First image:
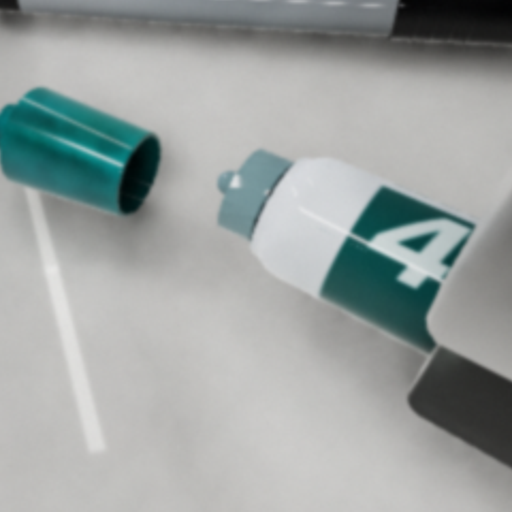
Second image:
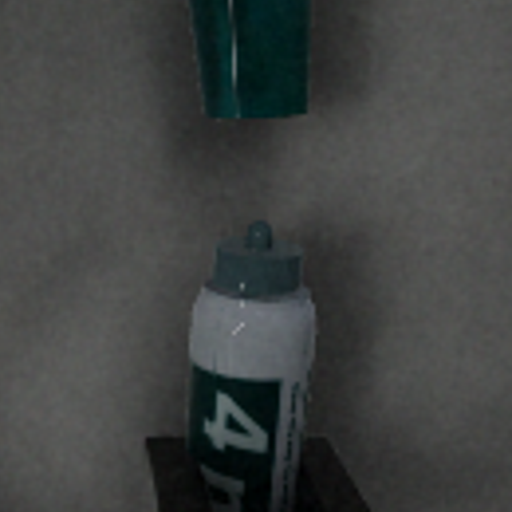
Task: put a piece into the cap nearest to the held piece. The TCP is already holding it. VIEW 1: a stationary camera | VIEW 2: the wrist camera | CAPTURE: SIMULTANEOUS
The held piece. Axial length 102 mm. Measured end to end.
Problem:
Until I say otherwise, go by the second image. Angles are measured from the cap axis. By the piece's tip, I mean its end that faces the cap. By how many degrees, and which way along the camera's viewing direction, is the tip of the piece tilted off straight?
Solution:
2° toward the camera

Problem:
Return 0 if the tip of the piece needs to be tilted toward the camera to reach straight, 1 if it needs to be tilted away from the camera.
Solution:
1

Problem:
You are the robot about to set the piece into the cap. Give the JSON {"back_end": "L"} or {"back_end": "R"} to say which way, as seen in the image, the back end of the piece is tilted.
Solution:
{"back_end": "L"}

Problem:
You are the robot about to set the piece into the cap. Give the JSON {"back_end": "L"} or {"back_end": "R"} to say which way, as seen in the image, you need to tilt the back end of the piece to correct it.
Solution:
{"back_end": "R"}

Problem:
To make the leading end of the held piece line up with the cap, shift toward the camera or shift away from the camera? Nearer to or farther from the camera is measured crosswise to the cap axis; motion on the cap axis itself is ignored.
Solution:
away

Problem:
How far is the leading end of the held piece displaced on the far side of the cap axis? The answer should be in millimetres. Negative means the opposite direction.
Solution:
-7

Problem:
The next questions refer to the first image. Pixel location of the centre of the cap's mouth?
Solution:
(139, 175)

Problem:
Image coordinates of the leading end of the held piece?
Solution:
(218, 178)

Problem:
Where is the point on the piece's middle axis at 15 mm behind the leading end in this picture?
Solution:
(317, 224)

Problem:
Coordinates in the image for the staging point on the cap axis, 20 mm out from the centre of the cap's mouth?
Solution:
(257, 218)

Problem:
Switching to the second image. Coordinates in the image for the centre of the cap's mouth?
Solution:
(256, 114)

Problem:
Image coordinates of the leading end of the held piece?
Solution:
(260, 220)

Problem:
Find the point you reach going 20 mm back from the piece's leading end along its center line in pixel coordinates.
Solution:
(250, 359)

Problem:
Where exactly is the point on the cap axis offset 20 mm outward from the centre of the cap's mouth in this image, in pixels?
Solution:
(262, 253)

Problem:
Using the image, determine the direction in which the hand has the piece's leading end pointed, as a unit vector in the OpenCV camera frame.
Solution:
[0.02, -0.91, -0.42]

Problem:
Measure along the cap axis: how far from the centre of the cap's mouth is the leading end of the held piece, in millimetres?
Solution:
14 mm

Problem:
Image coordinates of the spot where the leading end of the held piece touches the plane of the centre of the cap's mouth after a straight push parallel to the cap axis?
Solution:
(256, 118)

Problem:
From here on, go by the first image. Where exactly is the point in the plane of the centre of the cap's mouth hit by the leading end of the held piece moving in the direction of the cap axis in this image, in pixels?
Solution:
(134, 149)
